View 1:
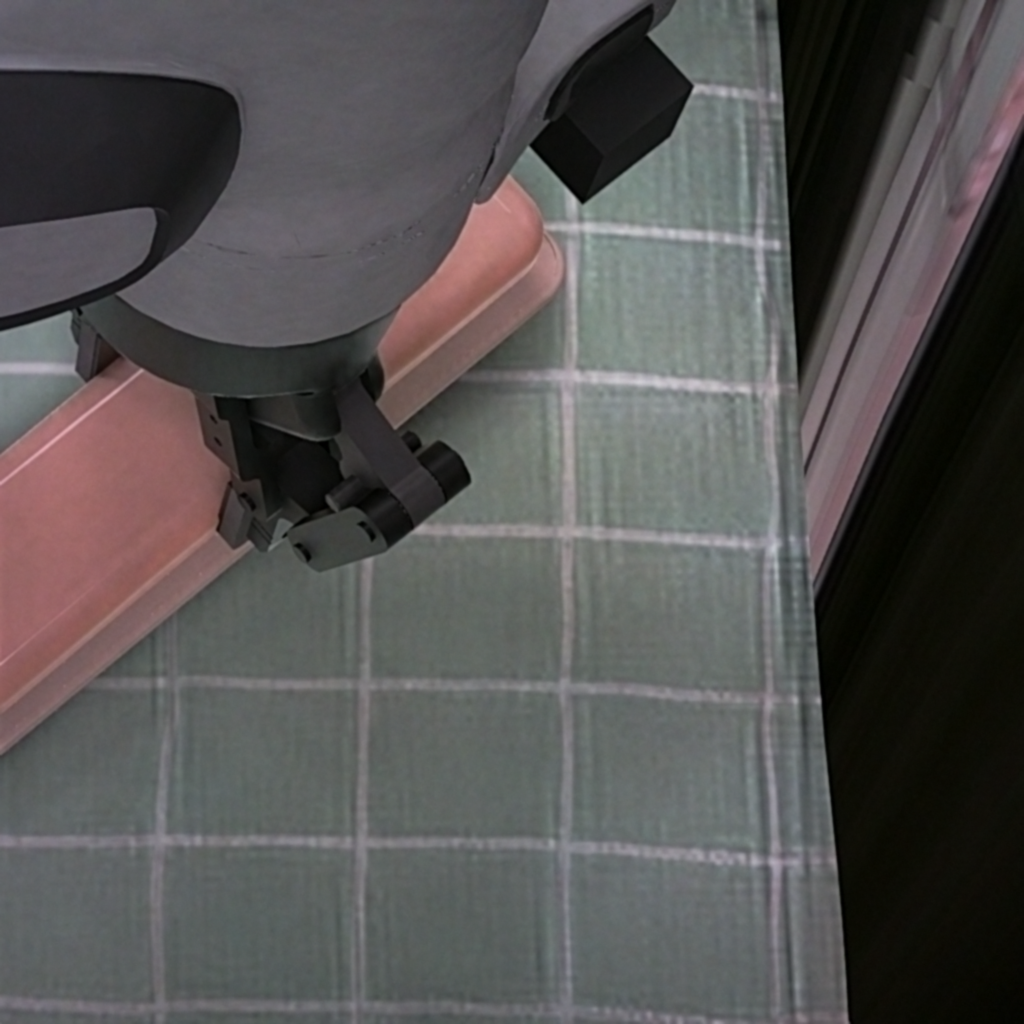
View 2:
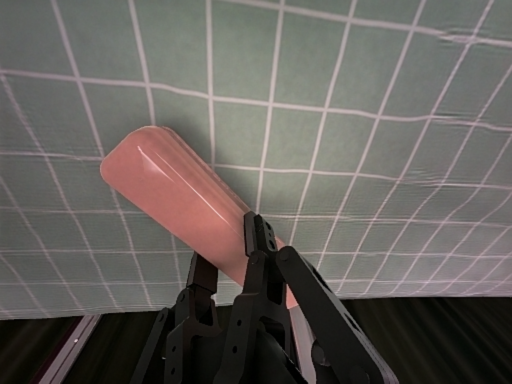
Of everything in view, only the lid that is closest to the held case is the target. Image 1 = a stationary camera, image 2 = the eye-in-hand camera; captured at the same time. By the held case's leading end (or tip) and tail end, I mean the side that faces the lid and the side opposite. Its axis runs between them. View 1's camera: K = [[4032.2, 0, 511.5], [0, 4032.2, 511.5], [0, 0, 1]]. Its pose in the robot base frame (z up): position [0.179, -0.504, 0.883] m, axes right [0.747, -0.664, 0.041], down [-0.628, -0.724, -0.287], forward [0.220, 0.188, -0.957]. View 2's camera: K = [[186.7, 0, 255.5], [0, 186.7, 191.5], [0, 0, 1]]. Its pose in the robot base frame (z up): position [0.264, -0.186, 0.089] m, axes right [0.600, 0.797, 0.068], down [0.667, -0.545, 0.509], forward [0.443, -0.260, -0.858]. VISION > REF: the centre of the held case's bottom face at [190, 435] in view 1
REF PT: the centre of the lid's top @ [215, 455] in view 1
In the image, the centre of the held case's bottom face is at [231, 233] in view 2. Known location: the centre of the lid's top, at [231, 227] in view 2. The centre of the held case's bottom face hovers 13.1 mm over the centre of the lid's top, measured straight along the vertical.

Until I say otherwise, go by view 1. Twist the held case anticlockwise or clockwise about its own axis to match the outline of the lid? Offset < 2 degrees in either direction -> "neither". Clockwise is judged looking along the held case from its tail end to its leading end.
neither

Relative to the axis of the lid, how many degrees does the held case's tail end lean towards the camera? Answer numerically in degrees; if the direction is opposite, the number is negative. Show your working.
If it were straight, the held case would be seen about 18° from end-on
It's seen about 14° from end-on
Its tail end leans 18 - 14 = 4° nearer to the camera, so its leading end points further from the camera
Answer: +4

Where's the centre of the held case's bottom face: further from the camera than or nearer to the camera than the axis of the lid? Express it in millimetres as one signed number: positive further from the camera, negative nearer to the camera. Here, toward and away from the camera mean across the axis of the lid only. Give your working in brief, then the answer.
View 1: leading end at [190, 435], lid at [215, 455]
View 2: leading end at [231, 233], lid at [231, 227]
Let g be the gap along the axis, d the offset away from view 1's camera, and s the offset to the right in view 1
s ≈ -5.3 mm
In view 1 it looks 5.3 mm out along the axis: 0.3 g + 0.95 d + 0.01 s = 5.3
In view 2 it looks 4.5 mm out along the axis: 0.66 g - 0.12 d + 0.74 s = 4.5
Solving: g = 13.0 mm, d = 1.5 mm
Answer: +1.5
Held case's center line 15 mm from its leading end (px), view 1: [188, 419]
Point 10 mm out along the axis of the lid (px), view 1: [214, 442]
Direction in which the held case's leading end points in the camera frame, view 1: [-0.04, 0.22, 0.97]
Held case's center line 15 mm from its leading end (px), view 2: [229, 246]
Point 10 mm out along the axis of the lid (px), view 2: [230, 235]
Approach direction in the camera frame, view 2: [-0.07, -0.51, 0.86]
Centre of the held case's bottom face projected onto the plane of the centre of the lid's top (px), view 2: [231, 222]
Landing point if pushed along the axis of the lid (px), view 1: [192, 452]
